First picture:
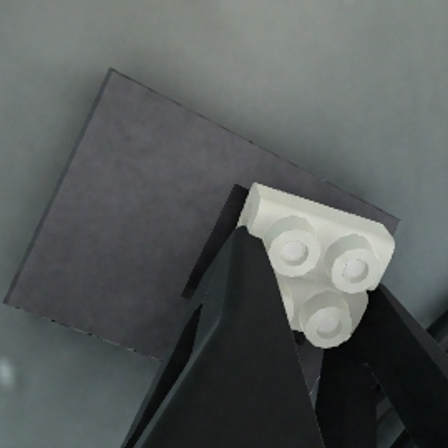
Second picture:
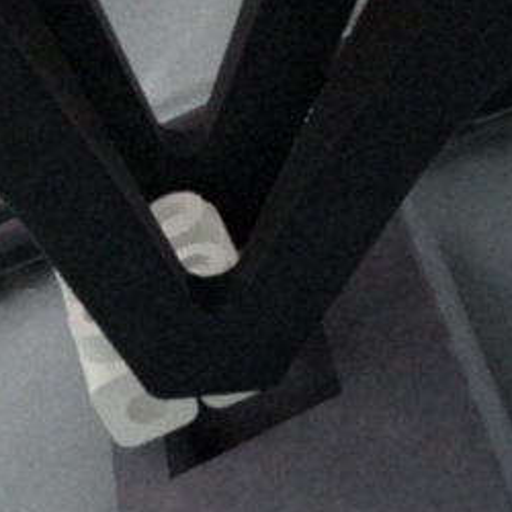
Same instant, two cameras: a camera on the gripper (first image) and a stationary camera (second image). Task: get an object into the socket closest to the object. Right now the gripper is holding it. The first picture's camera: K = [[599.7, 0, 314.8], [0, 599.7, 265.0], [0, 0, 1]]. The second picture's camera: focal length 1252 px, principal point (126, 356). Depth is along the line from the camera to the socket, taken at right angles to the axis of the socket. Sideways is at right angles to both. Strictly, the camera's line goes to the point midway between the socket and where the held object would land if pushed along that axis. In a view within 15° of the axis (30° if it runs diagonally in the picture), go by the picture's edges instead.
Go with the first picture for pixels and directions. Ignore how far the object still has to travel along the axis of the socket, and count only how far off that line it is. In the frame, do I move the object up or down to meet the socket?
down

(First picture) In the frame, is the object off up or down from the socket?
up

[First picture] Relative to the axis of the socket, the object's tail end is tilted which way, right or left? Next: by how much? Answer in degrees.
3 deg left

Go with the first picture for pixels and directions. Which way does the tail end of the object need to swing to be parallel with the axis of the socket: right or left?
Right

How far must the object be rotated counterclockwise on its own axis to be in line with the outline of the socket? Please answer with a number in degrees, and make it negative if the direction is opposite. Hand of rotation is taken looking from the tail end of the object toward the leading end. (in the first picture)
-8

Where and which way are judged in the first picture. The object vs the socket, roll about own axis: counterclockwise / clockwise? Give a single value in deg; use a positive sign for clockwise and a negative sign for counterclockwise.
-8

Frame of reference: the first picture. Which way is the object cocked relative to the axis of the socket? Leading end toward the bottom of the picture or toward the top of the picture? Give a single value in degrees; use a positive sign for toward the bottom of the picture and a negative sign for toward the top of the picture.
-13

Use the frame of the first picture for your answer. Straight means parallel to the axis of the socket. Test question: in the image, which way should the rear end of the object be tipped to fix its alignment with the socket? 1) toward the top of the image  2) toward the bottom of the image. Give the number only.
1

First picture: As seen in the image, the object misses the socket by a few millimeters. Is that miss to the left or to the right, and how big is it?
To the right, 4 mm

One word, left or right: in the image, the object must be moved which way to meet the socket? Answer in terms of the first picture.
left

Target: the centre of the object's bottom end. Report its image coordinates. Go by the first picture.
(296, 252)

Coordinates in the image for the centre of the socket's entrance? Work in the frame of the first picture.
(270, 268)

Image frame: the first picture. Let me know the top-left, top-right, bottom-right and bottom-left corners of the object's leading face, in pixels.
(253, 179), (378, 220), (334, 315), (214, 284)

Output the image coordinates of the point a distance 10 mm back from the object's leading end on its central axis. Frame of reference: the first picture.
(307, 278)

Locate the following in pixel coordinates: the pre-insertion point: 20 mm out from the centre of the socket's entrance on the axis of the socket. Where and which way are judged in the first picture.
(294, 300)

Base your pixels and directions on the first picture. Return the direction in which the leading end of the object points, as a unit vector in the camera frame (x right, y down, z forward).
[-0.19, -0.45, 0.87]

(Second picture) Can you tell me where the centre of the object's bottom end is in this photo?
(182, 349)

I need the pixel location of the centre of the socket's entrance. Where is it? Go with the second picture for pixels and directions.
(236, 357)

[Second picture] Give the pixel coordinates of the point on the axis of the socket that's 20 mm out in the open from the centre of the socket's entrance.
(139, 257)

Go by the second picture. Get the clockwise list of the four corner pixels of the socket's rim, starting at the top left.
(147, 327), (298, 242), (341, 393), (169, 480)

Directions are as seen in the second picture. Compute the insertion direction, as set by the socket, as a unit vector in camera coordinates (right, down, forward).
[0.57, 0.54, 0.62]

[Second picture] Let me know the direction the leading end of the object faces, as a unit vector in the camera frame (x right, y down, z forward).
[0.38, 0.67, 0.64]

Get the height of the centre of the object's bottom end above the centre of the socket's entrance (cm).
0.3

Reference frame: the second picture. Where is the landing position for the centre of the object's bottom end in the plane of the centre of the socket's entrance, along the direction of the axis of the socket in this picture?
(197, 364)

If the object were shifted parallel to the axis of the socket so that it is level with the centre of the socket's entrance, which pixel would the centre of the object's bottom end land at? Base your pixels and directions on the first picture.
(292, 248)

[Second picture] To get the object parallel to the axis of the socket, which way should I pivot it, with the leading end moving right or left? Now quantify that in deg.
13 deg right

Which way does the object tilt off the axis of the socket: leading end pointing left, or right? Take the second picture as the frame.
Left
